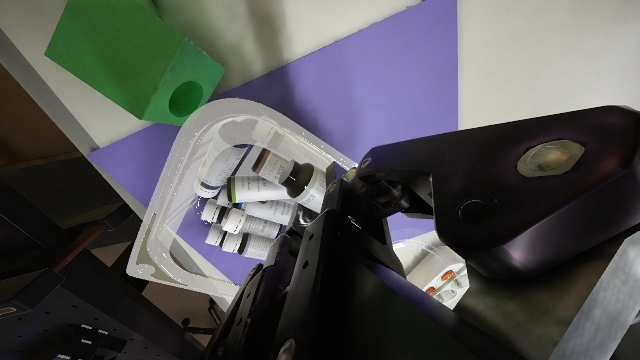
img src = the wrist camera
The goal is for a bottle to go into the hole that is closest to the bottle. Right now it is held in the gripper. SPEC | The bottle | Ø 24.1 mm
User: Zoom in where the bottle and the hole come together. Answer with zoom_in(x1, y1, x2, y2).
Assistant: zoom_in(30, 0, 370, 340)
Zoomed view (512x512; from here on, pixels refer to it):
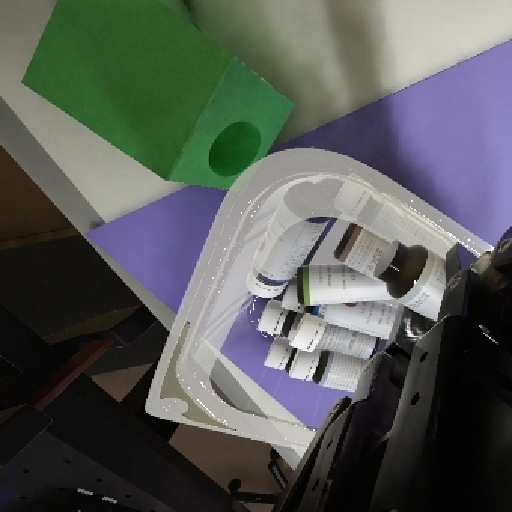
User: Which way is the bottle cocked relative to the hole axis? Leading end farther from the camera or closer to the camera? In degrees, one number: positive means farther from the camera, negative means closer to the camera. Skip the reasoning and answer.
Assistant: -20
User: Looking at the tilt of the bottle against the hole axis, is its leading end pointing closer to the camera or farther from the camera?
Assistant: closer
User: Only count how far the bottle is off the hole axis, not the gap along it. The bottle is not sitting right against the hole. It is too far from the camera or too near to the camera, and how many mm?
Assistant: Too near to the camera, by 13.6 mm.
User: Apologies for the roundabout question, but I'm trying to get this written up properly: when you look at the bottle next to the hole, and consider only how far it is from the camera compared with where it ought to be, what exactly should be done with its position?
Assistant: Move it farther from the camera
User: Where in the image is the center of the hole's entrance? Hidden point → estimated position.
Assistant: (236, 150)
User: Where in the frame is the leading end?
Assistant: (385, 258)
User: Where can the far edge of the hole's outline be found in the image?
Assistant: (252, 161)
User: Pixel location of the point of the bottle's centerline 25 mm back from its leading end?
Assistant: (436, 289)
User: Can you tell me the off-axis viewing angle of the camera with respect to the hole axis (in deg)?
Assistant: 57°
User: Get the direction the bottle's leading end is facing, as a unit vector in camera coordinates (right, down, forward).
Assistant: [-0.76, -0.49, -0.42]
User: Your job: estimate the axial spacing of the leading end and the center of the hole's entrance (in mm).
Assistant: 73.8 mm
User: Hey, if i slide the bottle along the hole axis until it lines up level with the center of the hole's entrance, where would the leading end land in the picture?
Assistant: (213, 137)
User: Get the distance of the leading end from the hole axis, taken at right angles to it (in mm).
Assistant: 13.6 mm
